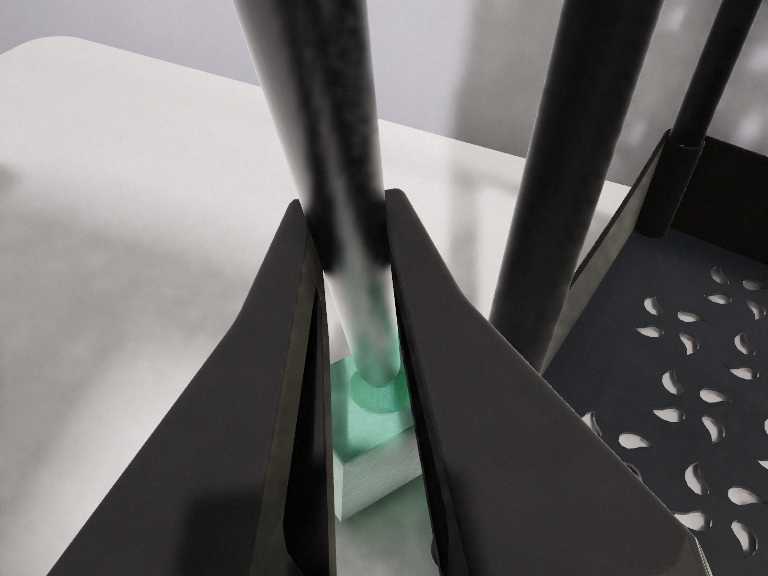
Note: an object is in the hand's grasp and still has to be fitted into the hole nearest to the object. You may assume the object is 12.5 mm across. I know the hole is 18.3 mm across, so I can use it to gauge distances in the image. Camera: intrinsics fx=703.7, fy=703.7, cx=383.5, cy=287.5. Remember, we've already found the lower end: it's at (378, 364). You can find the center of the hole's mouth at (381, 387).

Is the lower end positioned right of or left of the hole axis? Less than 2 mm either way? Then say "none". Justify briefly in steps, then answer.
Lower end at (378, 364), hole at (381, 387)
Gap along the axis ≈ 3.6 mm
Pushed straight in, it lands at (377, 372)
Its miss has a component of 4.9 px left
Scale that way ≈ 3.49 px/mm
Offset = 4.9 / 3.49 = 1.4 mm
Answer: none

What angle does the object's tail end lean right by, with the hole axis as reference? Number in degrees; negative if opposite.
-4

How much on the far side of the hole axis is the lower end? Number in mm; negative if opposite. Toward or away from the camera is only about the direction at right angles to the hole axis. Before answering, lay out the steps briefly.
Lower end at (378, 364), hole at (381, 387)
Gap along the axis ≈ 3.6 mm
Pushed straight in, it lands at (377, 372)
Its miss has a component of 15.1 px away from the camera
Scale that way ≈ 2.71 px/mm
Offset = 15.1 / 2.71 = 5.6 mm
Answer: 5.6

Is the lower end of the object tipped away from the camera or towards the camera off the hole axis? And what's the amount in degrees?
27 degrees away

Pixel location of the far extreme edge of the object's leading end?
(379, 342)

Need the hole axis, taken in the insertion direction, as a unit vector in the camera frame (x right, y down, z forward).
[-0.06, 0.73, 0.68]

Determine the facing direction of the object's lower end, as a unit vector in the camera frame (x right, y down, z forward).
[0.04, 0.35, 0.94]

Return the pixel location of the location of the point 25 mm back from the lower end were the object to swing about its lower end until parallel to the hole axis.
(383, 301)

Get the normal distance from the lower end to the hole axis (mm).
5.7
